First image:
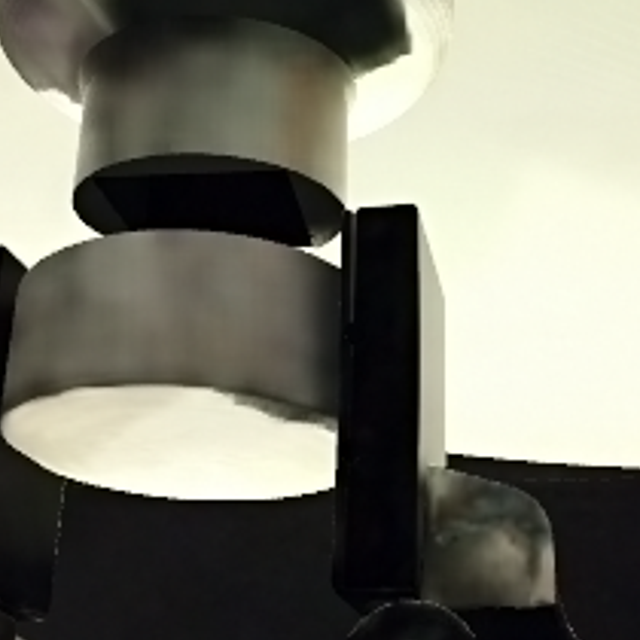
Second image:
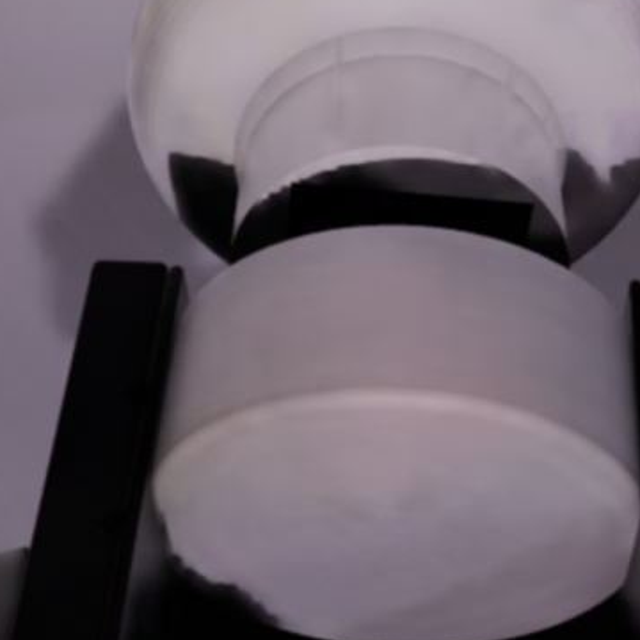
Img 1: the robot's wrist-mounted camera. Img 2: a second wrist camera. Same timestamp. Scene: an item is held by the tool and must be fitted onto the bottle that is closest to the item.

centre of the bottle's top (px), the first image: [208, 214]
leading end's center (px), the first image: [197, 316]
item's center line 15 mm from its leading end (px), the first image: [187, 449]
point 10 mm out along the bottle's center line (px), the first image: [202, 298]
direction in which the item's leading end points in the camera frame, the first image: [0.08, -0.93, 0.37]
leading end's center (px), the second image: [404, 379]
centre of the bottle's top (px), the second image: [399, 278]
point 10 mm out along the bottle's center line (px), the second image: [399, 360]
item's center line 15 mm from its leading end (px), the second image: [396, 537]
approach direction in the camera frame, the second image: [-0.01, -0.70, 0.71]
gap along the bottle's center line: 12.1 mm
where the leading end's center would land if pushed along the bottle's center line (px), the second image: [404, 279]
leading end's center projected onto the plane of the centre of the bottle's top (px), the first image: [205, 214]
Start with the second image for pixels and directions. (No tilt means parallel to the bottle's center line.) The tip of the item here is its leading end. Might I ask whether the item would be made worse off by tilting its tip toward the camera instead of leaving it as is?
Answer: Yes
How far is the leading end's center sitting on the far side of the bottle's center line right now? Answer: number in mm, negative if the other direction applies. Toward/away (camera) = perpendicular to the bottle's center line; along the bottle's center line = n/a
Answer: 0.1
